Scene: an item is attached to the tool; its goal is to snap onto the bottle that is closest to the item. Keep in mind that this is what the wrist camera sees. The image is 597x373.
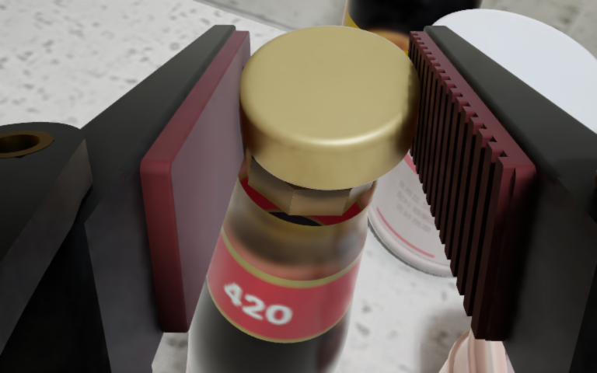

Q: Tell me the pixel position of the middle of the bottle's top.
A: (314,139)
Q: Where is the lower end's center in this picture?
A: (328,124)
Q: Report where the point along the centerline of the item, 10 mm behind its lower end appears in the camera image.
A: (329,85)
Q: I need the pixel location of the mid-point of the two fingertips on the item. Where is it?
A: (328,83)
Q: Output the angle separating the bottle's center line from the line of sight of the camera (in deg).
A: 45°
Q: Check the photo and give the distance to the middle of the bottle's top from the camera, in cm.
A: 11.9 cm
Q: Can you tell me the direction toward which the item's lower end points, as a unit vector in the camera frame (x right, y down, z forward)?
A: [0.02, 0.63, 0.78]
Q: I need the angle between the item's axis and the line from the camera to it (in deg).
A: 45°
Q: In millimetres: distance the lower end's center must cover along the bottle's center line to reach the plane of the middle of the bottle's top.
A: 4.8 mm
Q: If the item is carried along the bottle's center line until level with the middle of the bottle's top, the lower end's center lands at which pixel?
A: (323,141)
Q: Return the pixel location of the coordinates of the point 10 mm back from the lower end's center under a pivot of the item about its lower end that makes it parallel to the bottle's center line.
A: (338,86)
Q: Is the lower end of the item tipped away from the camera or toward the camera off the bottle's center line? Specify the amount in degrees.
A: away, 2°
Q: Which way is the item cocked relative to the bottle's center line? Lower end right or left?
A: right
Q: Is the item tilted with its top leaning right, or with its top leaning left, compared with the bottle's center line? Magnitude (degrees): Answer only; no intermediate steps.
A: left, 10°
